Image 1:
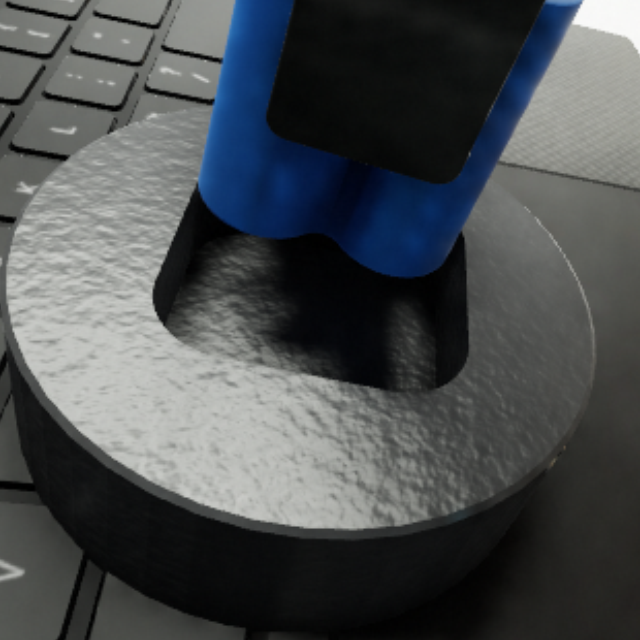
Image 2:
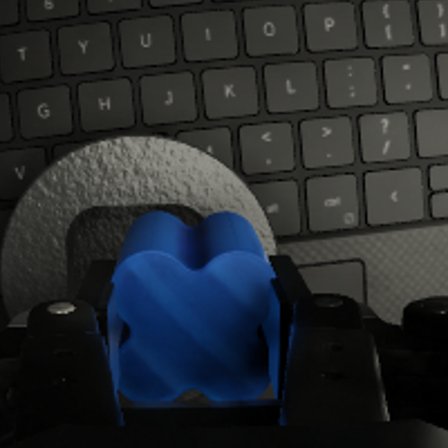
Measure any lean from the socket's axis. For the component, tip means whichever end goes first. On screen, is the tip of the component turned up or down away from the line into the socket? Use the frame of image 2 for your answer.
up

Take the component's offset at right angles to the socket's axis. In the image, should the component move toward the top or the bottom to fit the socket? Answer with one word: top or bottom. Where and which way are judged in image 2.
bottom

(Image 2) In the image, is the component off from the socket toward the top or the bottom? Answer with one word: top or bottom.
top

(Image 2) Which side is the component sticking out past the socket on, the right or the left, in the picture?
right
